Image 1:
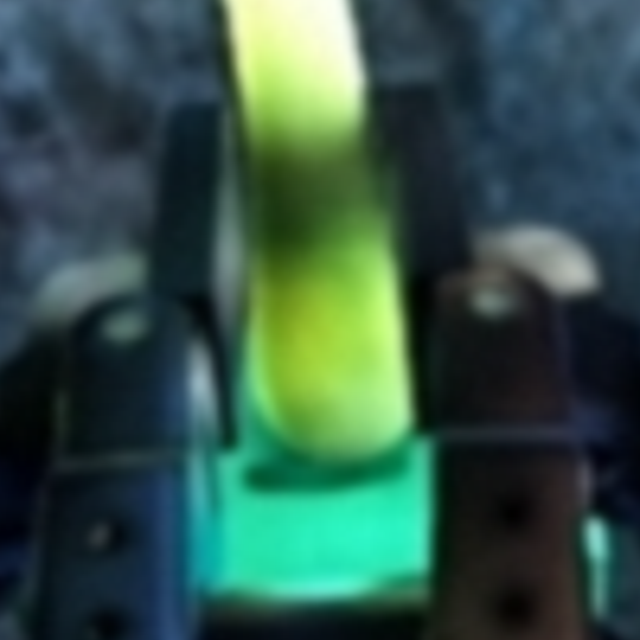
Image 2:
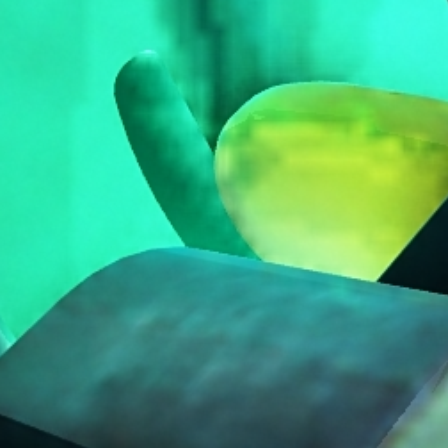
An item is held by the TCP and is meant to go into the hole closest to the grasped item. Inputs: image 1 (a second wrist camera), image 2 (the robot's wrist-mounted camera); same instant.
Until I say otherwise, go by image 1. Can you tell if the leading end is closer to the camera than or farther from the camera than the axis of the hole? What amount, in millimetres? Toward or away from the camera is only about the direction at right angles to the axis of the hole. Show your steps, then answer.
Image 1: leading end at (350,451), hole at (325,475)
Image 2: leading end at (247,202), hole at (192,189)
Let g be the gap along the axis, d the offset away from image 1's camera, and s the offset to the right in image 1
s ≈ 3.8 mm
In image 1 it looks 2.8 mm out along the axis: 0.67 g + 0.74 d - 0.01 s = 2.8
In image 2 it looks 0.2 mm across the axis (down is positive): -0.76 d + 0.65 s = 0.2
Solving: g = 0.9 mm, d = 3.0 mm
Final answer: Farther, 3.0 mm
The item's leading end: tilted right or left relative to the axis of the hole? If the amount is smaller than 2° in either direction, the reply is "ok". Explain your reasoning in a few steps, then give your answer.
Leading end at (350,451)
50 mm back along its center line: (296,166)
If it were straight, that would be at (314,159)
The difference has a component of 18.6 px left
At about 8.63 px/mm, that's 18.6 / 8.63 = 2.2 mm
Its rear end leans asin(2.2 / 50) = 3° that way, so its leading end points right
Final answer: Right
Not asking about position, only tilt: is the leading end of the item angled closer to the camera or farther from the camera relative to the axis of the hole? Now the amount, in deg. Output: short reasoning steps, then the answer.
Leading end at (350,451)
50 mm back along its center line: (296,166)
If it were straight, that would be at (314,159)
The difference has a component of 3.7 px closer to the camera
At about 5.15 px/mm, that's 3.7 / 5.15 = 0.7 mm
Its rear end leans asin(0.7 / 50) = 1° that way, so its leading end points farther from the camera
Final answer: Farther, 1°
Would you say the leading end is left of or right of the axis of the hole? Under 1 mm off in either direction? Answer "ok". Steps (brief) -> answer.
Leading end at (350,451), hole at (325,475)
Gap along the axis ≈ 1.0 mm
Pushed straight in, it lands at (351,456)
Its miss has a component of 27.7 px right
Scale that way ≈ 7.34 px/mm
Offset = 27.7 / 7.34 = 3.8 mm
Final answer: Right
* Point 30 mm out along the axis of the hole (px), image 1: (303,314)
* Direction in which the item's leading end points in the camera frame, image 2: [-0.62, -0.07, 0.78]
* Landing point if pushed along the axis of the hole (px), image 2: (239,200)
